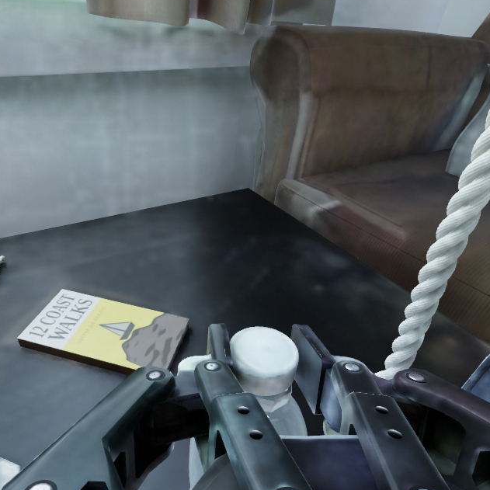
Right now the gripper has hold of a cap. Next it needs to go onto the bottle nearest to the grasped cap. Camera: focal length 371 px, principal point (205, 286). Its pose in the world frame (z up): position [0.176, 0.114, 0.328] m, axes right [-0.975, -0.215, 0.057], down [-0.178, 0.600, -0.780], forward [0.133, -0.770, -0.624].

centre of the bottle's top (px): (265, 377)
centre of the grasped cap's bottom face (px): (260, 368)
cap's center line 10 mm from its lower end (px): (262, 352)
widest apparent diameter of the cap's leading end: 69 px
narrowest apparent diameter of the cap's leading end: 51 px
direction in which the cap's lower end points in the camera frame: [-0.03, 0.81, 0.59]
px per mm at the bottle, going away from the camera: 1.8
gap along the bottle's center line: 4 mm
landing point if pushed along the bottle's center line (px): (258, 374)
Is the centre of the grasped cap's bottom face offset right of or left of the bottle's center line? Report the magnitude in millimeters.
left, 3 mm
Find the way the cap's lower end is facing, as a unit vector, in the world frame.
[-0.04, 0.04, -1.00]
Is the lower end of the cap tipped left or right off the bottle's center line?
right
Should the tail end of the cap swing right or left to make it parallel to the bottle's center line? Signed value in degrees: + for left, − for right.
-2
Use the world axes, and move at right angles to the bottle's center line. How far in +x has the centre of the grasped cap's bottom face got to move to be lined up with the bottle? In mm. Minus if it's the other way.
-3
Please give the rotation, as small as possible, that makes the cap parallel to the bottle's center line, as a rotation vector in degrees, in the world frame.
[-2, -2, 0]
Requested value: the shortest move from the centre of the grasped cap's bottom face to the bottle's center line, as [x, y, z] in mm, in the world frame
[-3.1, 0.7, 0.0]
